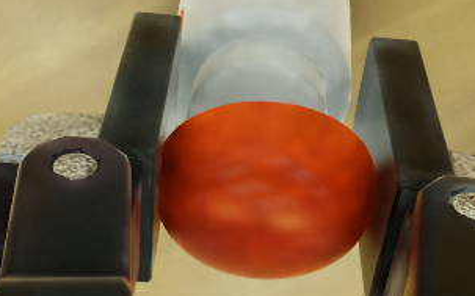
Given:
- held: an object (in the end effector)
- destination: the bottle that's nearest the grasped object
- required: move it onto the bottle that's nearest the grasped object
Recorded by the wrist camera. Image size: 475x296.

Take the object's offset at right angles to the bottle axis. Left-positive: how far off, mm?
-1.6 mm
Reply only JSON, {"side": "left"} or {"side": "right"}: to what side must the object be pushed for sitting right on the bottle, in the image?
{"side": "left"}
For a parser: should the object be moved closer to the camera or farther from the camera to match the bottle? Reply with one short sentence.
It should be moved farther from the camera.
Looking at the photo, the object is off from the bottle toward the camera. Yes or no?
Yes
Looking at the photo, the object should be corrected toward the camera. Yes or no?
No
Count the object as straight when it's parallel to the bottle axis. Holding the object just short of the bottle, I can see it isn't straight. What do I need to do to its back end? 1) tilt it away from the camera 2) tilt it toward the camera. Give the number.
2
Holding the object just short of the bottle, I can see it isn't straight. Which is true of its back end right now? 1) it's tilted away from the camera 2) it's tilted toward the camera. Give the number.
1
